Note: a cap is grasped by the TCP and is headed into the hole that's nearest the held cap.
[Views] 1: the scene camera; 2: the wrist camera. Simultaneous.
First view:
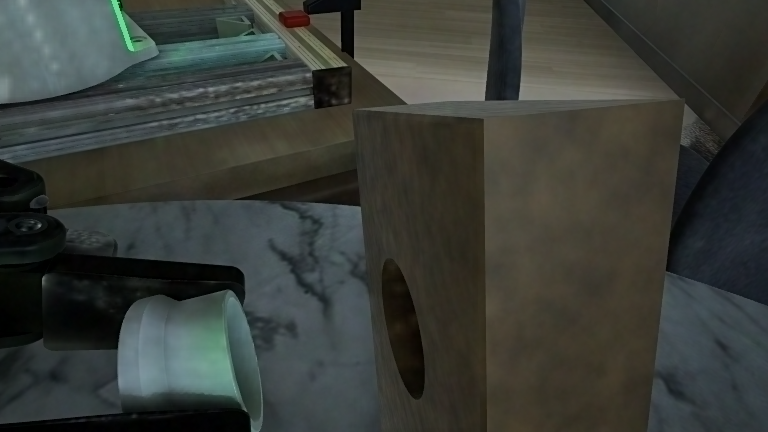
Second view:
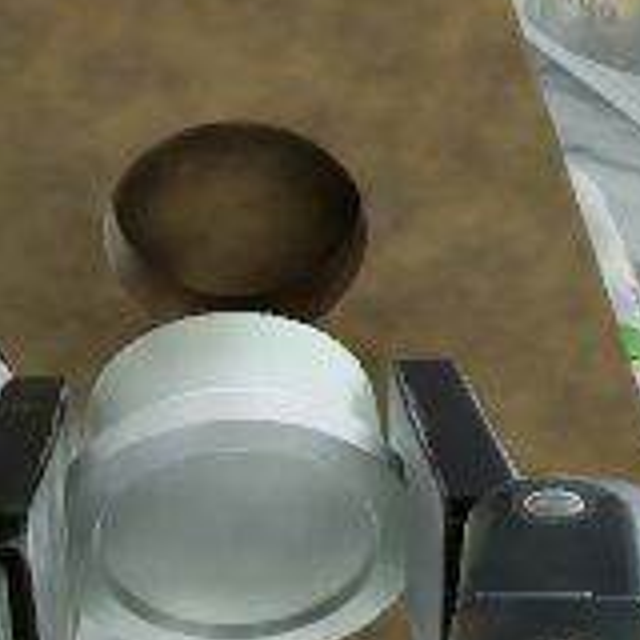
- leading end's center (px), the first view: (245, 357)
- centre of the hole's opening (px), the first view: (400, 326)
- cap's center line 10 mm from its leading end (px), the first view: (194, 372)
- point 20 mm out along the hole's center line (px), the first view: (310, 345)
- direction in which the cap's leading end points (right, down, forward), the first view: [0.95, -0.24, 0.19]
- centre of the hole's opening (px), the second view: (236, 237)
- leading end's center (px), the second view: (231, 419)
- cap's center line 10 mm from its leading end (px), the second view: (234, 494)
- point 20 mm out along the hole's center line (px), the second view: (236, 339)
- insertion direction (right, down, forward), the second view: [-0.01, -0.56, 0.83]
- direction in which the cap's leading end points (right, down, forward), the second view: [-0.04, -0.64, 0.77]
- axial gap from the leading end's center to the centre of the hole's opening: 33.2 mm
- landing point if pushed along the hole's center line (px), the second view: (232, 238)
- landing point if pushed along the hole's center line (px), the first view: (399, 325)
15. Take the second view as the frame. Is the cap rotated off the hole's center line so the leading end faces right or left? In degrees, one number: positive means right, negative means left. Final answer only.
-2
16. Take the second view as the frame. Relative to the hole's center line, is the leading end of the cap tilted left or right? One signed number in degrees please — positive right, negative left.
-2
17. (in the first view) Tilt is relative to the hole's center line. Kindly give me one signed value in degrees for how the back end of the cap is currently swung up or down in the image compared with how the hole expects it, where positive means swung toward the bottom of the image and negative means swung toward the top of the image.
+5°
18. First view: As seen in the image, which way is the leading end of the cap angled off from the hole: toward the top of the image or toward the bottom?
top
